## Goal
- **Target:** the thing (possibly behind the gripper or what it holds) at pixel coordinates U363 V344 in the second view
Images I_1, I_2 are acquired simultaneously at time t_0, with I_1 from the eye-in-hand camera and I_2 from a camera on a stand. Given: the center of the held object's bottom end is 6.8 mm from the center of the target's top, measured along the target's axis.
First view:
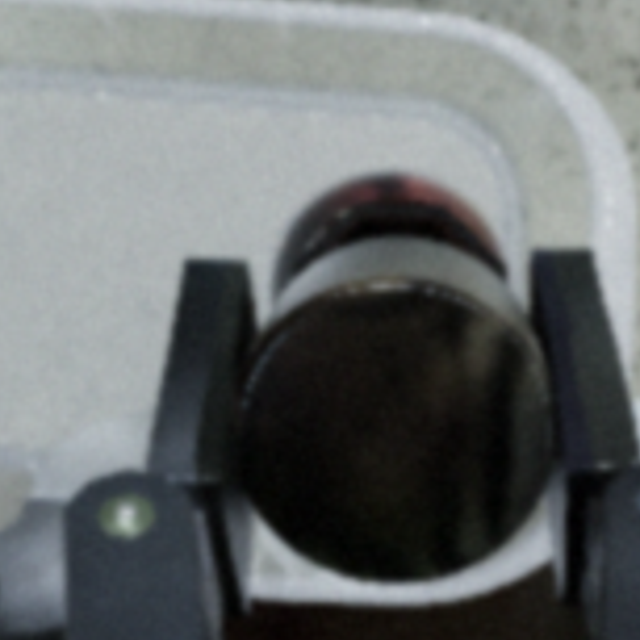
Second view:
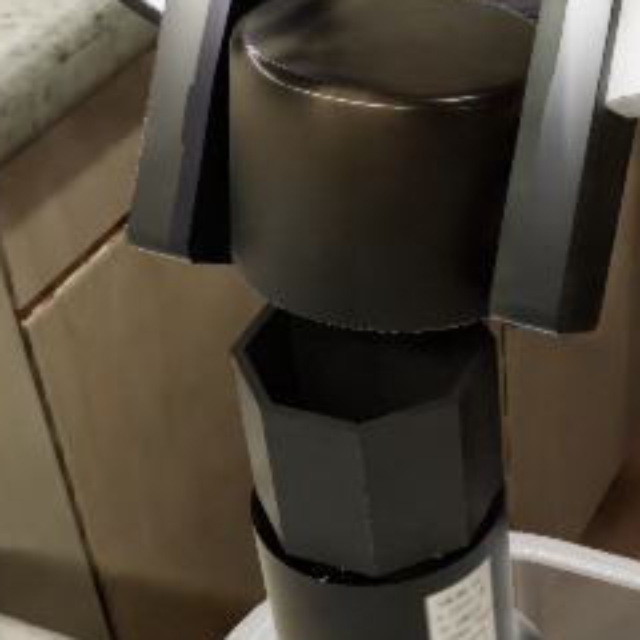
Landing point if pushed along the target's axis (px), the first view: x=397, y=368
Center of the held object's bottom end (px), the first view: x=398, y=374

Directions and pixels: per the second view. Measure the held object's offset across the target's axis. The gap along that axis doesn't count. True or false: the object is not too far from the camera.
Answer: False

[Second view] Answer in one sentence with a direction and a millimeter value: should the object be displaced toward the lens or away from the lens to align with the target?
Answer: It should be displaced 6.5 mm toward the lens.
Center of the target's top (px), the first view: x=400, y=309

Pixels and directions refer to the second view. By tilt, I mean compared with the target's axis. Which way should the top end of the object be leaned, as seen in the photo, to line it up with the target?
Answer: Left

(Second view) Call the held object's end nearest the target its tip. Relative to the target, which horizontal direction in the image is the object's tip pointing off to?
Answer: Left
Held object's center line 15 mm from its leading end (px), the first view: x=396, y=411
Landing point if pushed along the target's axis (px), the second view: x=395, y=304
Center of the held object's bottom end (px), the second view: x=390, y=256

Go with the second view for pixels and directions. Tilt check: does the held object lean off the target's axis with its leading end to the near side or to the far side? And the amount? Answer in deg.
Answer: Near side, 8.2°

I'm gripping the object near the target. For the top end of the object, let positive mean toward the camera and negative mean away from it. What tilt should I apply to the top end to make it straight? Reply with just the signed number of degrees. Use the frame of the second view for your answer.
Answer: 8.2
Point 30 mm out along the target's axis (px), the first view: x=406, y=323
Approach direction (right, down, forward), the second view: [-0.02, 0.76, 0.65]
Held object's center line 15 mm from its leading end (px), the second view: x=394, y=130
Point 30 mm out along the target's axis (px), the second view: x=335, y=107

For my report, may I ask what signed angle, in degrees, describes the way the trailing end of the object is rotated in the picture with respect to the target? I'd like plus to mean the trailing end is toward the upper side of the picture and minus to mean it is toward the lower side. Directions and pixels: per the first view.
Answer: -10.3°

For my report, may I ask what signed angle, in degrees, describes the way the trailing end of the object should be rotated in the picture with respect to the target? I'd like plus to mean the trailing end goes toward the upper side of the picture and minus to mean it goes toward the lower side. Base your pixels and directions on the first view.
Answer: +10.3°
